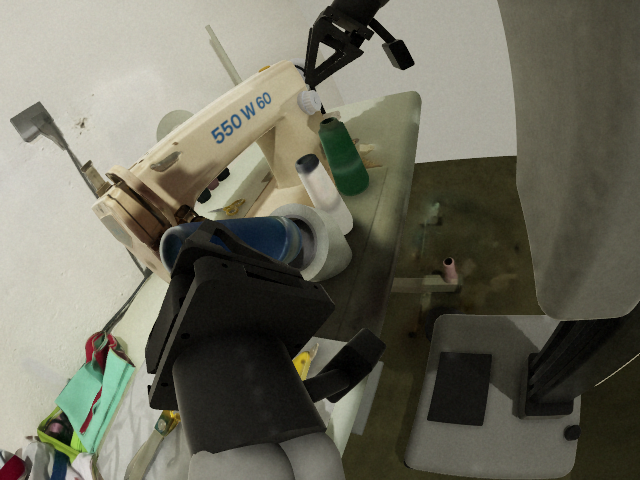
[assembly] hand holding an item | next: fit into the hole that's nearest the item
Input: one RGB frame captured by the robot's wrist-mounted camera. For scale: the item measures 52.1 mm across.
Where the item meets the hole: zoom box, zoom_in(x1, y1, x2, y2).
zoom_in(110, 110, 380, 380)
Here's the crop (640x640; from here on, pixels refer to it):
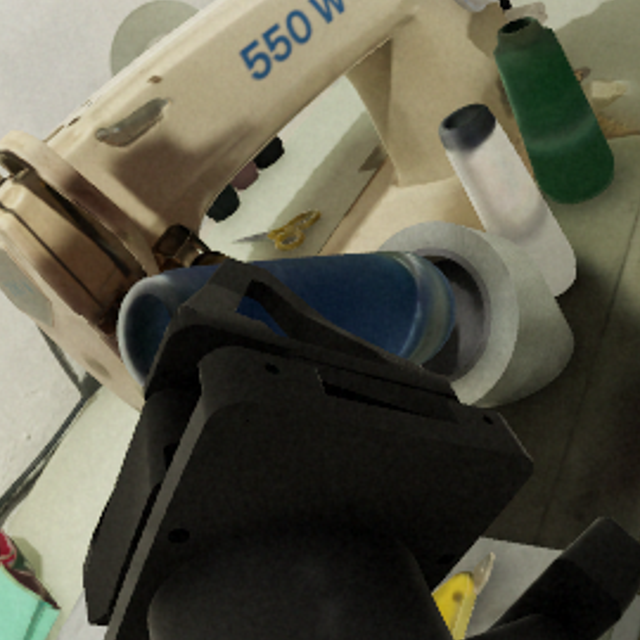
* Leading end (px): (410, 308)
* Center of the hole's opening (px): (428, 317)
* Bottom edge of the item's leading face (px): (410, 359)
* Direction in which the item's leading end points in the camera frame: [0.37, -0.05, 0.93]
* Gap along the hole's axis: 4.8 mm
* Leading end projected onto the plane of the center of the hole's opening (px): (416, 308)
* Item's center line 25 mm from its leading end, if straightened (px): (378, 307)
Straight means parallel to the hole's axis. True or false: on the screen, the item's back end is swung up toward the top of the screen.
False
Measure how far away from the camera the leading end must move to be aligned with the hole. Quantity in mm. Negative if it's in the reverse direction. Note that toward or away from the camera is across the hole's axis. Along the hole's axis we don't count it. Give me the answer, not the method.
-7.0
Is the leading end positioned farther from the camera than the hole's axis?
Yes
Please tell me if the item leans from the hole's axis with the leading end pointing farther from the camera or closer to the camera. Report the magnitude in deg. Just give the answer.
3° farther
